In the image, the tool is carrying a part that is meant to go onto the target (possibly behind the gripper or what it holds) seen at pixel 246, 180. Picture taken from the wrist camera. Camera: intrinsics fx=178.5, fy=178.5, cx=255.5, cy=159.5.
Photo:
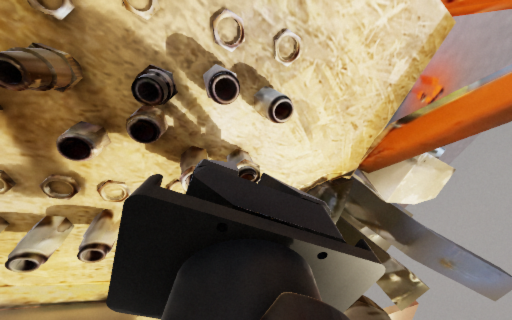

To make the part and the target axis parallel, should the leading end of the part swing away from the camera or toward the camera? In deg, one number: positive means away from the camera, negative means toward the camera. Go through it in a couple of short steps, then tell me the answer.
Leading end at (246, 172)
10 mm back along its center line: (246, 178)
If it were straight, that would be at (249, 178)
The difference has a component of 1.0 px toward the camera
At about 0.89 px/mm, that's 1.0 / 0.89 = 1.1 mm
Its rear end leans asin(1.1 / 10) = 6° that way, so its leading end points away from the camera
Answer: -6
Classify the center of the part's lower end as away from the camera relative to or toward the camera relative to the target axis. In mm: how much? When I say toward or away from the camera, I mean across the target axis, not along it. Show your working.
Leading end at (246, 172), target at (246, 180)
Gap along the axis ≈ 3.8 mm
Pushed straight on, it lands at (245, 170)
Its miss has a component of 9.8 px toward the camera
Scale that way ≈ 0.83 px/mm
Offset = 9.8 / 0.83 = 11.8 mm
Answer: 11.8 mm toward
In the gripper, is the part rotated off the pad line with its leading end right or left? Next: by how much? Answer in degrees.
Hard to tell from this view: somewhere between 37° left and 18° right. I'd look again from closer, or from another side.
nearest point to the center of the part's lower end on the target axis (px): (247, 183)
